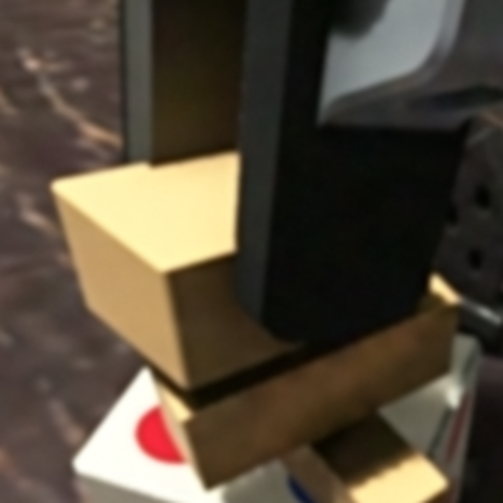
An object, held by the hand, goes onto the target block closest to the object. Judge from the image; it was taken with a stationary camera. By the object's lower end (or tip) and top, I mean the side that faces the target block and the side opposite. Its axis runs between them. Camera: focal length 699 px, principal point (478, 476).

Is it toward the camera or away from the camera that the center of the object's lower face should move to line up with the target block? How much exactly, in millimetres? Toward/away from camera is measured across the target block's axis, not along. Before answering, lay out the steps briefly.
Lower end at (273, 300), target block at (312, 324)
Gap along the axis ≈ 5.8 mm
Pushed straight on, it lands at (278, 336)
Its miss has a component of 10.3 px toward the camera
Scale that way ≈ 5.17 px/mm
Offset = 10.3 / 5.17 = 2.0 mm
So: Away, 2.0 mm
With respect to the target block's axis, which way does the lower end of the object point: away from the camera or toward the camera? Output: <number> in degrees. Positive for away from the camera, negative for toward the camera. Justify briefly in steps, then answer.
If it were straight, the object would be seen about 51° from end-on
It's seen about 54° from end-on
Its top leans 54 - 51 = 3° away from the camera, so its lower end points toward the camera
So: -3
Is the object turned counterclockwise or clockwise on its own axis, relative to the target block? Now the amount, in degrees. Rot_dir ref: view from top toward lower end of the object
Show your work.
Across its lower end, its midline runs from (125, 351) to (390, 260)
Matched to the target block, that would run from (120, 345) to (395, 264)
So it's rolled about 4° counterclockwise
So: Counterclockwise, 4 deg
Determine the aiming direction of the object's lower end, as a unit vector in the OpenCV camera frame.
[-0.17, 0.65, 0.74]
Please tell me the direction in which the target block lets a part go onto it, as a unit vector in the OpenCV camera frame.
[-0.11, 0.60, 0.79]
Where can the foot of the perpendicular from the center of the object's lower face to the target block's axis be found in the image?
(308, 288)
